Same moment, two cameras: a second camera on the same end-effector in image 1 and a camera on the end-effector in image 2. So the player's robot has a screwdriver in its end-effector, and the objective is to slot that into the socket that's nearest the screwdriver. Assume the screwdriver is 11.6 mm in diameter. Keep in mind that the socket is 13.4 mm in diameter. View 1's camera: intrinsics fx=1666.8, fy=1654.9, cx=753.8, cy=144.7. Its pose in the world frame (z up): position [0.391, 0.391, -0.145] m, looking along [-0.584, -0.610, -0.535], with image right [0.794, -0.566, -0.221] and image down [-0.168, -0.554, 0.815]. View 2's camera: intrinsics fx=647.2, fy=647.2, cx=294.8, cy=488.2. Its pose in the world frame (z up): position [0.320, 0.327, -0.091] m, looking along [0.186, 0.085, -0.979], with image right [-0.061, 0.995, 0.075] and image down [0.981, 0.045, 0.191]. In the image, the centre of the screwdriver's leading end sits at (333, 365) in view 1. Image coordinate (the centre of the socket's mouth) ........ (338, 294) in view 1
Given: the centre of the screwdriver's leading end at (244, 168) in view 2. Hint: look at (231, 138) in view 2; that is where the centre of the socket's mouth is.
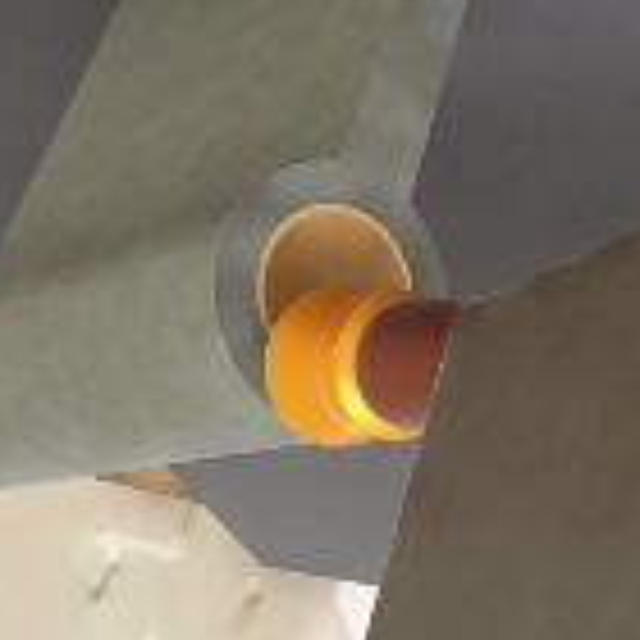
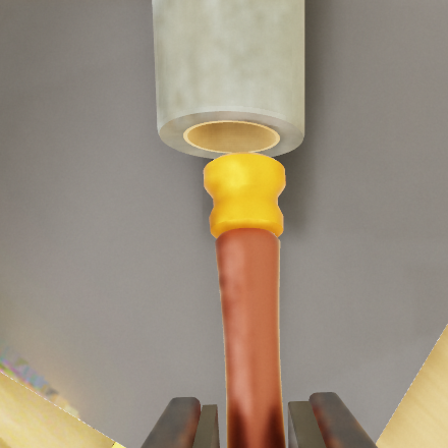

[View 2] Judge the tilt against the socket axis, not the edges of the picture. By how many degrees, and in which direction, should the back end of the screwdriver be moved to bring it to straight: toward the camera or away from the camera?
8°, away from the camera
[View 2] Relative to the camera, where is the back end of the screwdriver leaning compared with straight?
Toward the camera
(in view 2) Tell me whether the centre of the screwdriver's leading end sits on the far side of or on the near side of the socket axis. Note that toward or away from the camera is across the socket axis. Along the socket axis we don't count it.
Near side
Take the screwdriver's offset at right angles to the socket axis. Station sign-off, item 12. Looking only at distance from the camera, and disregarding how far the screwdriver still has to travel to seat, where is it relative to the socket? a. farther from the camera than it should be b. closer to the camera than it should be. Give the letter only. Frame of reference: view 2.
b
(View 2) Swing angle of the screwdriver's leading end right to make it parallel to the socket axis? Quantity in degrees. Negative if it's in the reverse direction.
1
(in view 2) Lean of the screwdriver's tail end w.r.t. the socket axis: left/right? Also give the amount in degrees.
1° right
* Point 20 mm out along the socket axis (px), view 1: (507, 253)
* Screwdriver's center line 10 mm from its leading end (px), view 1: (409, 364)
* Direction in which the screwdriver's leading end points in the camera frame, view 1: [-0.70, 0.10, 0.70]
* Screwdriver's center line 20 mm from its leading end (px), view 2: (250, 310)
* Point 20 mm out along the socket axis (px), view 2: (234, 275)
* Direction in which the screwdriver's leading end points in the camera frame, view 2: [-0.04, -1.00, -0.06]
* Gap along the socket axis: 6 mm
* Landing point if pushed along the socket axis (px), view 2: (243, 118)
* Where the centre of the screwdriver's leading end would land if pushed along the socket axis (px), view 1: (282, 375)
